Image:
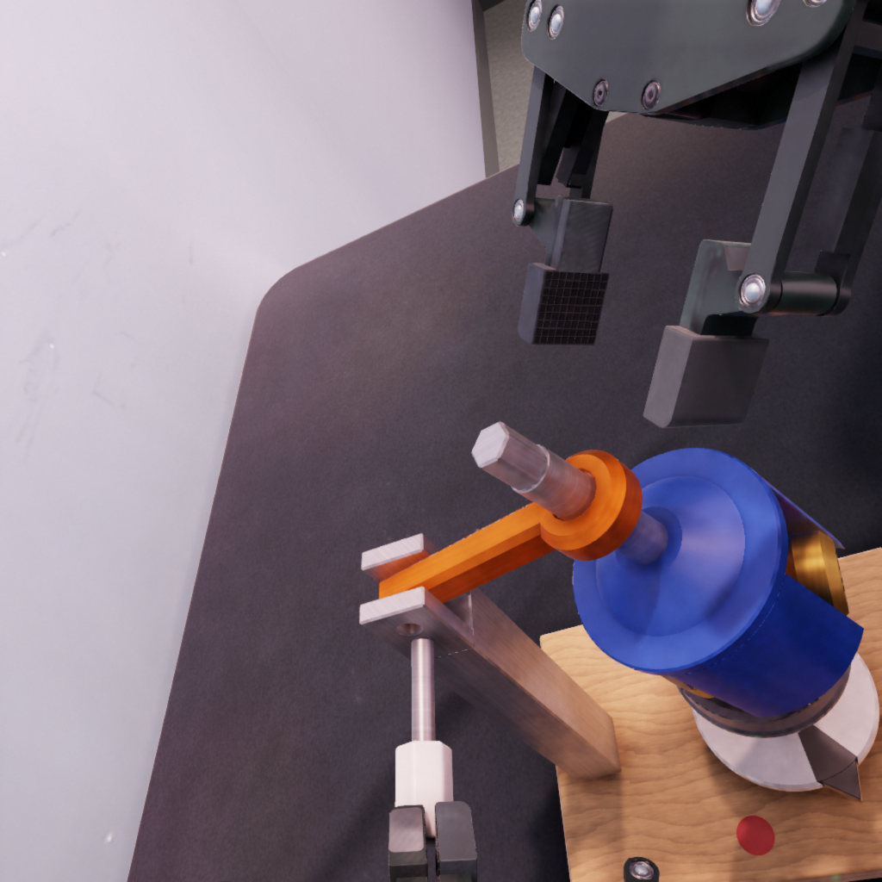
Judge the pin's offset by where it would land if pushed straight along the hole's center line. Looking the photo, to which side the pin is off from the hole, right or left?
Right
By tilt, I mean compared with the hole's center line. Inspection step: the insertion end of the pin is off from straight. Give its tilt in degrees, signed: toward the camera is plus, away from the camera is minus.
4°
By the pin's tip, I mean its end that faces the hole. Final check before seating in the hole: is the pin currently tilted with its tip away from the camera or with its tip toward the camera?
It is tilted with its tip 4° toward the camera.
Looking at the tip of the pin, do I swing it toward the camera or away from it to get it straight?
Away
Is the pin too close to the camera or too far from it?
Too far
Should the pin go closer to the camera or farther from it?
Closer
